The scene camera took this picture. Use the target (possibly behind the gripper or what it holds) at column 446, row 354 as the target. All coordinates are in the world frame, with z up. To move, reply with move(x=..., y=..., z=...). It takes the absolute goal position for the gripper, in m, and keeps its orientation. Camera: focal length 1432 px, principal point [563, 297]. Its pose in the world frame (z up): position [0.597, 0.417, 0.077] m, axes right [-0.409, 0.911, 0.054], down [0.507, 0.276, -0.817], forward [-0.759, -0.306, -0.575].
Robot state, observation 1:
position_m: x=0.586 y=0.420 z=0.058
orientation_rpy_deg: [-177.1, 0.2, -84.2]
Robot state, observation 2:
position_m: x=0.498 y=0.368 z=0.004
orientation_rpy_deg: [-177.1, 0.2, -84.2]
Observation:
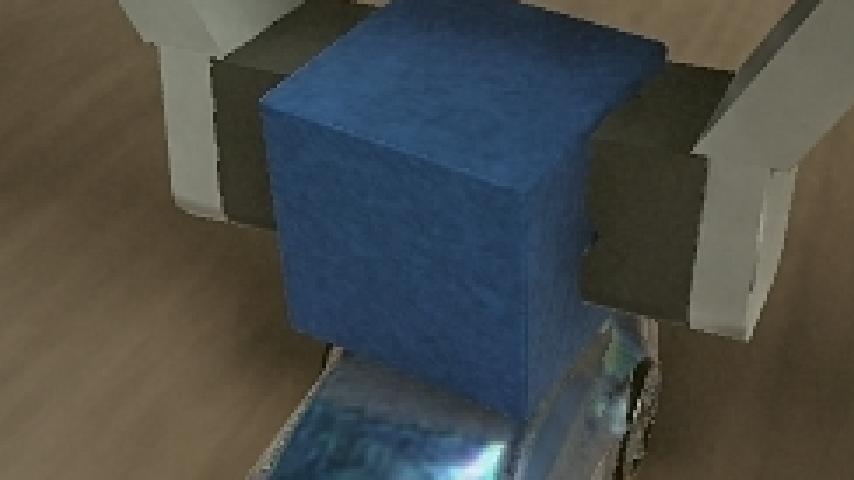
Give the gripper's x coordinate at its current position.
0.498
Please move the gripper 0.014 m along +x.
move(x=0.512, y=0.368, z=0.004)
